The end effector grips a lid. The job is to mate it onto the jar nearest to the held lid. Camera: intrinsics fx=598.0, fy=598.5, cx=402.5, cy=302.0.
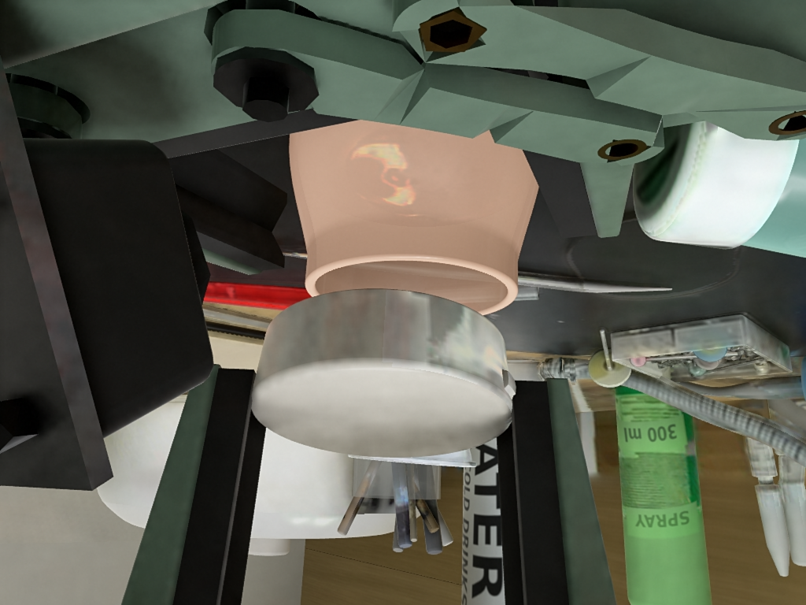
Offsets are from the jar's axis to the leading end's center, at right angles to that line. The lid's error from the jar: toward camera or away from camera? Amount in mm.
Away from camera, 5.6 mm.
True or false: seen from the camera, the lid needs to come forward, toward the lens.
True
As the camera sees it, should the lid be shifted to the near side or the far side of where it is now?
the near side
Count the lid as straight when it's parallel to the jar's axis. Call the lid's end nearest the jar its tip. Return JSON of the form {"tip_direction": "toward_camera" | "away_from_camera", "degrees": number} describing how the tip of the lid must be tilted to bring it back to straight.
{"tip_direction": "toward_camera", "degrees": 14}
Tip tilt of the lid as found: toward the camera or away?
As found, the tip is tilted 14° away from the camera.
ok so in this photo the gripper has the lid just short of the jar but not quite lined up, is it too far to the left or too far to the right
too far to the left
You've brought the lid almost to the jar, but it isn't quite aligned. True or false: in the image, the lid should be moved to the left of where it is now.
False
